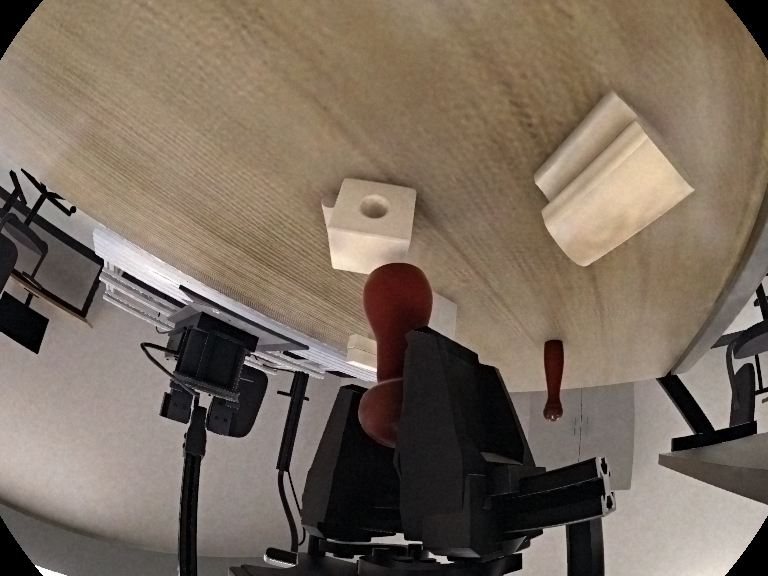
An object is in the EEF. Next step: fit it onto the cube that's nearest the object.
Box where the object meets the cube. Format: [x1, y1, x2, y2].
[240, 130, 500, 390]
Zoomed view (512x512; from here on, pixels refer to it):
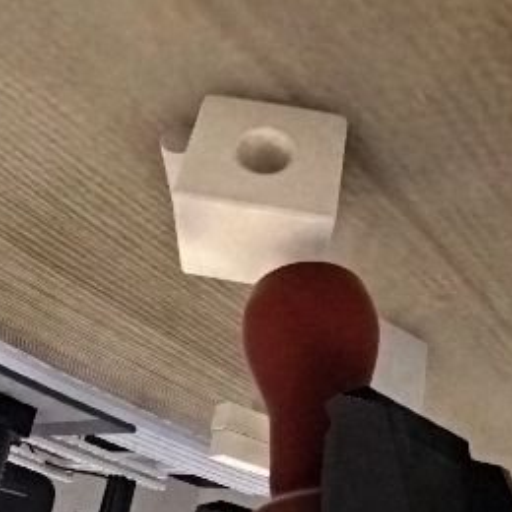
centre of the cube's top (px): [248, 251]
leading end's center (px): [307, 300]
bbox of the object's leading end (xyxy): [246, 258, 368, 337]
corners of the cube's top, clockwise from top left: [169, 196], [333, 225], [313, 298], [180, 274]
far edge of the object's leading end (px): [300, 337]
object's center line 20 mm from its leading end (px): [315, 393]
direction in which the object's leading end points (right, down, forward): [-0.05, -0.78, 0.63]
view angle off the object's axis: 50 deg
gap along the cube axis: 10.1 mm
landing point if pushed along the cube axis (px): [315, 255]
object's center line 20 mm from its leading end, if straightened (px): [290, 402]
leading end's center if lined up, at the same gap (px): [238, 296]

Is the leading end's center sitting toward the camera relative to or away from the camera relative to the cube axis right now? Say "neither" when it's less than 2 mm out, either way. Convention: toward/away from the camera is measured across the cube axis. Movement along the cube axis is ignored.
toward

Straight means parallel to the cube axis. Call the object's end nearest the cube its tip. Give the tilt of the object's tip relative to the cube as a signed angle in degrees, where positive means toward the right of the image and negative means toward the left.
-11°

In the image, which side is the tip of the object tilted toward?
Left

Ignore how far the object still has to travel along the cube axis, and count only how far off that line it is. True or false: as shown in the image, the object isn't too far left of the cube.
True

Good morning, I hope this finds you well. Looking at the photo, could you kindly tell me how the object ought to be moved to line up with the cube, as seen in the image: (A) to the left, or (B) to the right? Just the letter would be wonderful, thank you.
A

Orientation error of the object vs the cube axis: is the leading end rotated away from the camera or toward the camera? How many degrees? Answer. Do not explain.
13 deg away
